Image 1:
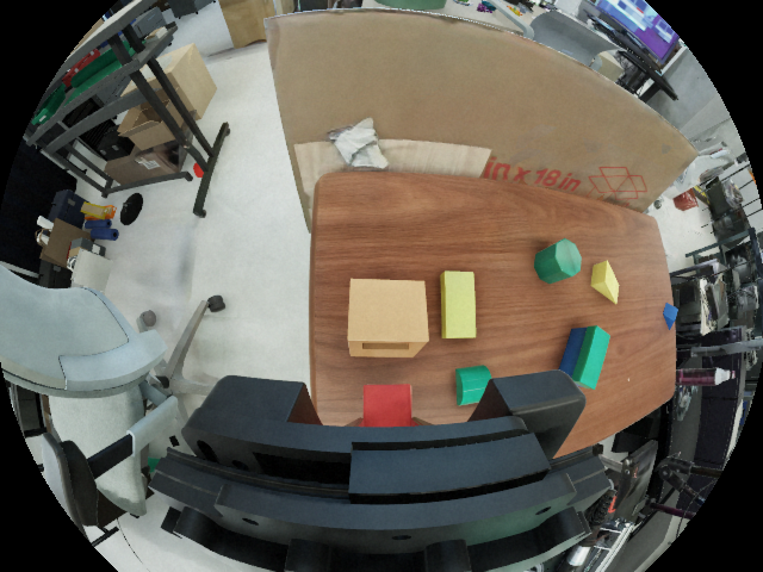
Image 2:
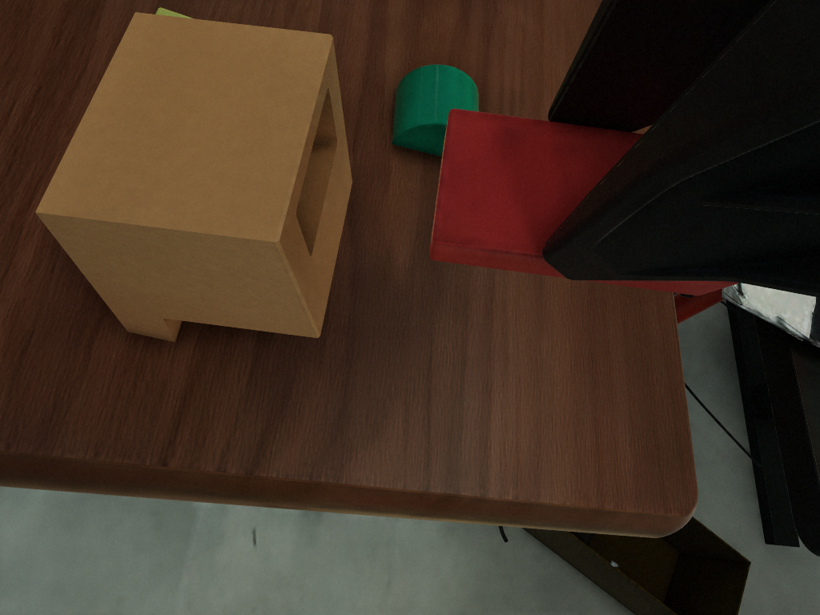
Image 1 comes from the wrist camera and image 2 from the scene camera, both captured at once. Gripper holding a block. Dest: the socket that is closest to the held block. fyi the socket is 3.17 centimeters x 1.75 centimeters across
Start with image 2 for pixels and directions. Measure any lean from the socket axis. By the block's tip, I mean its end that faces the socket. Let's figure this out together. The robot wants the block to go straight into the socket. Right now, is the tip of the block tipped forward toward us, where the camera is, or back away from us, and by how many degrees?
Forward toward us, 2 degrees.
